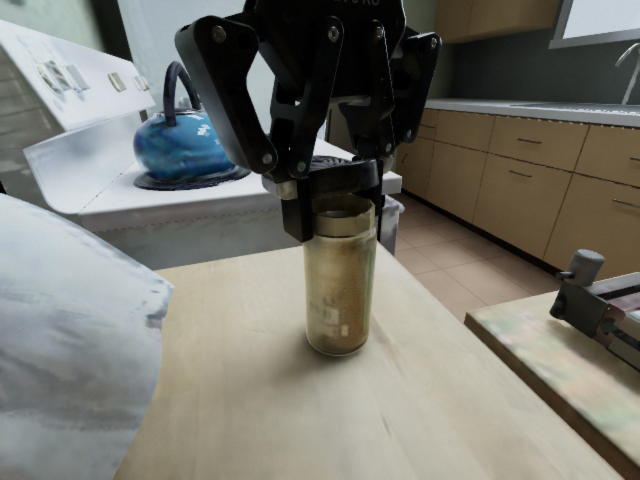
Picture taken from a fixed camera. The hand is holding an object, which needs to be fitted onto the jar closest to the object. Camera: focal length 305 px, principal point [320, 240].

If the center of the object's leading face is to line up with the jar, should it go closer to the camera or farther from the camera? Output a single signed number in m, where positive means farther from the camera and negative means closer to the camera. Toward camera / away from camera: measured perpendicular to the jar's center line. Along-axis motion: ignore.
0.0008
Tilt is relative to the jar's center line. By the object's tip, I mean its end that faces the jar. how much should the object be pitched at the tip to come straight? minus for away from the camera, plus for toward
-11°
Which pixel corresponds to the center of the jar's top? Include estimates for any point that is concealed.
[339, 204]
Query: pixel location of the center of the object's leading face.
[337, 192]
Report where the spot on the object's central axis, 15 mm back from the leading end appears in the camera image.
[333, 166]
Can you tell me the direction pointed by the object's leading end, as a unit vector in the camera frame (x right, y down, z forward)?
[0.18, 0.95, 0.26]
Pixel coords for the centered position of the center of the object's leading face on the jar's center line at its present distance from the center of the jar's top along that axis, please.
[339, 191]
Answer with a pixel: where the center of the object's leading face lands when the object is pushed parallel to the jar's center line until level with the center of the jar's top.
[337, 204]
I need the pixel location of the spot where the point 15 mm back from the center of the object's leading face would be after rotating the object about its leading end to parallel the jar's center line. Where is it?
[338, 166]
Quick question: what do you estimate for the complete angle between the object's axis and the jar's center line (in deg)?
15°
